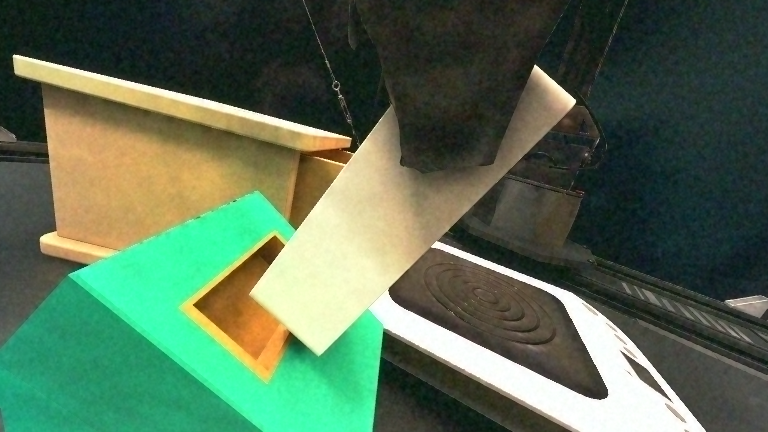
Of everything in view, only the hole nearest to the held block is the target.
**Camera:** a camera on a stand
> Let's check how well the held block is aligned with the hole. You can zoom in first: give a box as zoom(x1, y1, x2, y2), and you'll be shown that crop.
zoom(180, 2, 610, 432)
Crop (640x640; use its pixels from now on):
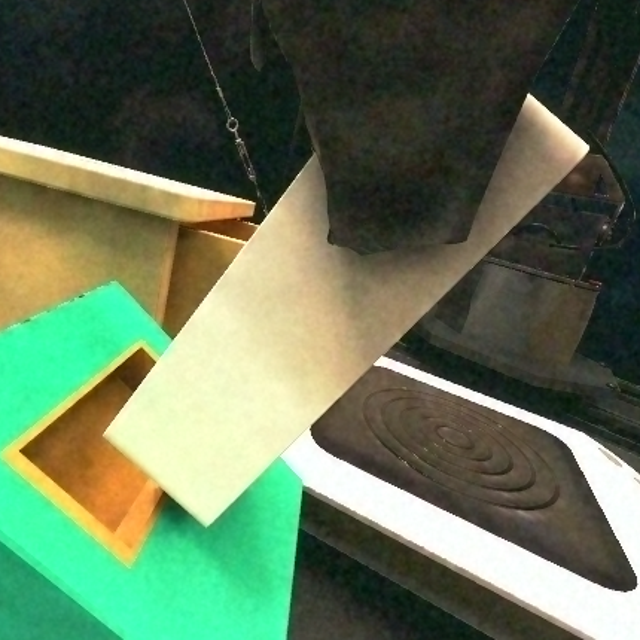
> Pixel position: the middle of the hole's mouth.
(137, 427)
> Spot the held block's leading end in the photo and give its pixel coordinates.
(203, 429)
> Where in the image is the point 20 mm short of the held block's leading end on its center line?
(263, 360)
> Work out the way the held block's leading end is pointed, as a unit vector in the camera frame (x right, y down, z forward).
[-0.63, 0.71, 0.32]
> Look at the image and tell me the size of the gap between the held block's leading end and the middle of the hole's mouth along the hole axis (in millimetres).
8
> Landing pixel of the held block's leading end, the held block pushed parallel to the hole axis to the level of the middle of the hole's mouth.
(174, 448)
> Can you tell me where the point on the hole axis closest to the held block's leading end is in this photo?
(166, 405)
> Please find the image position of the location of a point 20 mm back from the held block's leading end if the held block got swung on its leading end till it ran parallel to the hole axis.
(280, 375)
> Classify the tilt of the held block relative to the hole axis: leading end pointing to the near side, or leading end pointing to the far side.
far side
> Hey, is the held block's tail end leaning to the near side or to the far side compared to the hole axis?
near side
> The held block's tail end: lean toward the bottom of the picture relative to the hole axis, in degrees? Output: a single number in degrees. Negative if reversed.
-11.7
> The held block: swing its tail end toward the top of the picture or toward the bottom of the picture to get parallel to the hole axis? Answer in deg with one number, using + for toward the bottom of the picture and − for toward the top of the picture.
11.7
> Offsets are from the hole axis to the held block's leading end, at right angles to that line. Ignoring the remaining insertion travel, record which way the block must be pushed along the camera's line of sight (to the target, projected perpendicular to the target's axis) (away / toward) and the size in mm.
Toward, 5 mm
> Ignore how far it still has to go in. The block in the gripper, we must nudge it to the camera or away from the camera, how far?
To the camera, 5 mm.
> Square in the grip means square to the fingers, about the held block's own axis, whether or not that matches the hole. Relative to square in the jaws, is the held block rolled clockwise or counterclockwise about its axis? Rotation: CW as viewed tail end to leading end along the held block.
clockwise
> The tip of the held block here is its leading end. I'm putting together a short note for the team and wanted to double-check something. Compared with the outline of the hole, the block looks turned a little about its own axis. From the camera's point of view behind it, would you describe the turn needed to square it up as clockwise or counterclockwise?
Counterclockwise
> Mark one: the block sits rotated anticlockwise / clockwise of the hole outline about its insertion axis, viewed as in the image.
clockwise
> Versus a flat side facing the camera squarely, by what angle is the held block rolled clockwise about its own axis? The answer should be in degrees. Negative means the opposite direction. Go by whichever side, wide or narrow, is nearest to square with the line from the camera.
0.8
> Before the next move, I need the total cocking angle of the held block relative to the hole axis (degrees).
12.5
